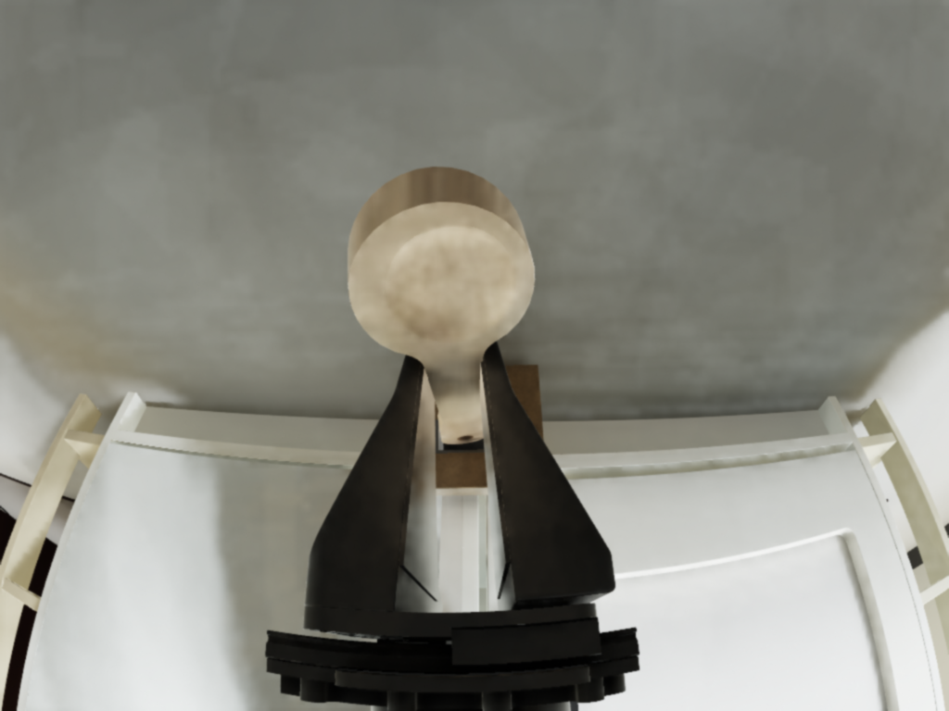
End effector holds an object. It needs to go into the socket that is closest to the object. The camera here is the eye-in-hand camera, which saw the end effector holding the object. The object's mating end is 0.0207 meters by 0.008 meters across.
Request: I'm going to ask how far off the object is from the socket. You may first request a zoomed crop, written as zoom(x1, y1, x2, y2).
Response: zoom(390, 370, 510, 490)
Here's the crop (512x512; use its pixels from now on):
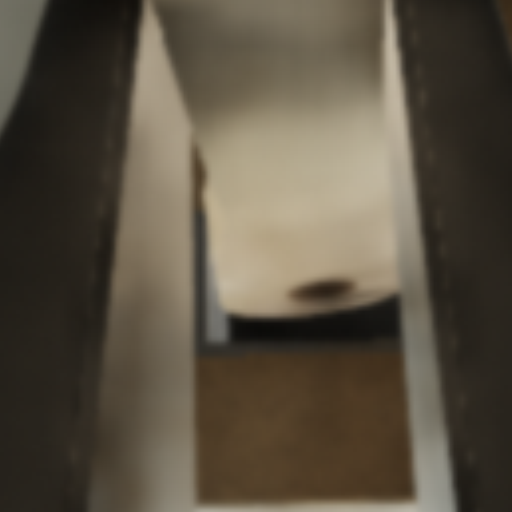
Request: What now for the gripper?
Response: Twist the object 8° clockwise, as seen from its tail end. Then guide it straight in.
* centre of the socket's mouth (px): (327, 279)
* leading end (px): (320, 276)
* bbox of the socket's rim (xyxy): [206, 216, 450, 342]
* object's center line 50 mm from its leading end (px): (294, 132)
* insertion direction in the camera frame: [0.01, 0.40, 0.92]
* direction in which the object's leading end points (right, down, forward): [0.02, 0.41, 0.91]
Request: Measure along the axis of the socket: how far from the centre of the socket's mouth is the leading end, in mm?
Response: Hard to tell from nearly end-on: roughly 0 to 15 mm. A side view would settle it.
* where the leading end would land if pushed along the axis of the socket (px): (321, 286)
